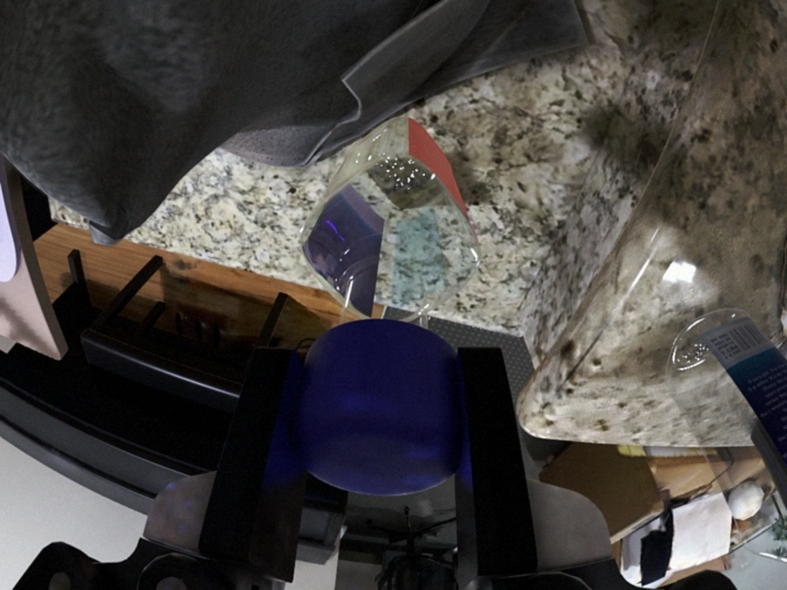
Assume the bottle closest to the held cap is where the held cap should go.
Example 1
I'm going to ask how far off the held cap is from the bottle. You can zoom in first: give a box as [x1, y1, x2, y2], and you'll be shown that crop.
[140, 40, 610, 510]
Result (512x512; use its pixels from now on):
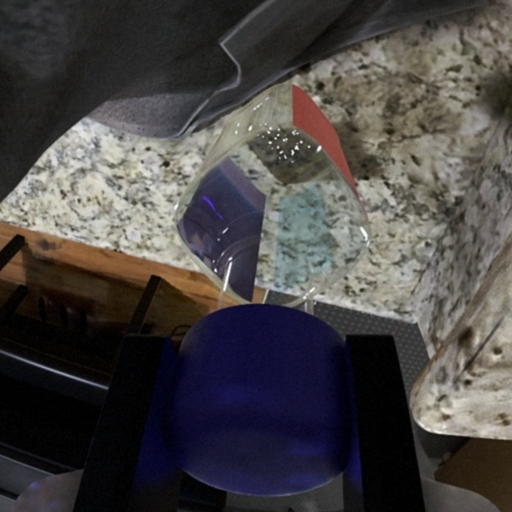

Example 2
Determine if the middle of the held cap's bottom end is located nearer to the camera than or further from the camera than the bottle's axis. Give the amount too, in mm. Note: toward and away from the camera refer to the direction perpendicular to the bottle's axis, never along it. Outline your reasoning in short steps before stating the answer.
Leading end at [265, 367], bottle at [264, 314]
Gap along the axis ≈ 31.7 mm
Pushed straight on, it lands at [271, 269]
Its miss has a component of 45.4 px nearer to the camera
Scale that way ≈ 3.17 px/mm
Offset = 45.4 / 3.17 = 14.3 mm
Final answer: Nearer, 14.3 mm

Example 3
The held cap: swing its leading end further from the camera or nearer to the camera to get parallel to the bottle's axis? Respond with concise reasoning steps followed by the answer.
If it were straight, the held cap would be seen about 47° from end-on
It's seen about 50° from end-on
Its rear end leans 50 - 47 = 3° further from the camera, so its leading end points nearer to the camera
Final answer: Further

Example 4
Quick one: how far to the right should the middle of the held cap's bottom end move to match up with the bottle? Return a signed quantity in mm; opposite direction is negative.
-0.8
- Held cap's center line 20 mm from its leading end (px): [255, 466]
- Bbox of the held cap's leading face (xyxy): [180, 301, 351, 415]
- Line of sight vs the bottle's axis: 40 degrees
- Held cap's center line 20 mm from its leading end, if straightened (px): [258, 464]
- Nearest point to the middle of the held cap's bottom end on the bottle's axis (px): [257, 413]
